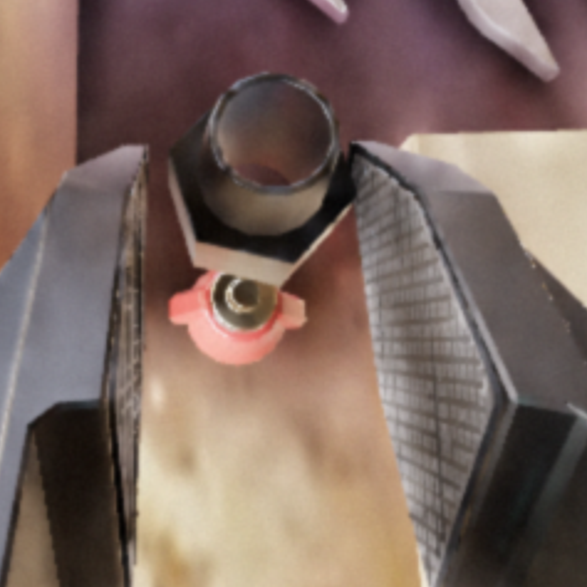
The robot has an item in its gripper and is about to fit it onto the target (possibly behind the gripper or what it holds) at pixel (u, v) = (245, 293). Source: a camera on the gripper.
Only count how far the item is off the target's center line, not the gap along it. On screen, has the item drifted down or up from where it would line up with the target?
Up

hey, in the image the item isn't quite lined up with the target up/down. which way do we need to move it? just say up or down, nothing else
down

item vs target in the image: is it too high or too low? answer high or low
high
